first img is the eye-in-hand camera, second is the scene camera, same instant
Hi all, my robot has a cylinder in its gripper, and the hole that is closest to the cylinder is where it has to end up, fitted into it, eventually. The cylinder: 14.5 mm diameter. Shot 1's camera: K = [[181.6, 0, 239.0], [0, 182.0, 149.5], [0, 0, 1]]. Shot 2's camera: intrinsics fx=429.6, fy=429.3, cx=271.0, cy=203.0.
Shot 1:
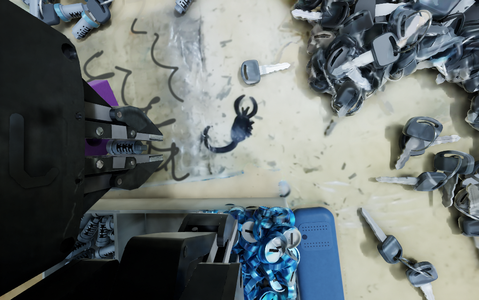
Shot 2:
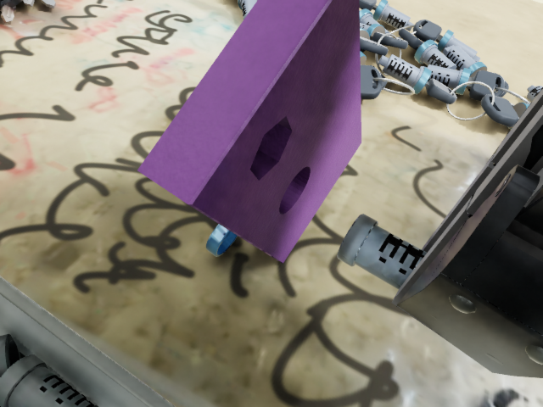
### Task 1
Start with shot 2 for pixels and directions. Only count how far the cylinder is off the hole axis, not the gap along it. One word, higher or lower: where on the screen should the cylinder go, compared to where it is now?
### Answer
higher

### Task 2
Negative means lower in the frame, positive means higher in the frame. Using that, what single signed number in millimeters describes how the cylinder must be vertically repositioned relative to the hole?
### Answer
+3.1 mm

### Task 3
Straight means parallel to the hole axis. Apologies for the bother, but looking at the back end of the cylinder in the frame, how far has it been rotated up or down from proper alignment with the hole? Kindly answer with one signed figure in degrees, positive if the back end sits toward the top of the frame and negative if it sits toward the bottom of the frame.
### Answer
+2°

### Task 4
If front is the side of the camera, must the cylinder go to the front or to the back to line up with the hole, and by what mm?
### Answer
To the back, 9.0 mm.
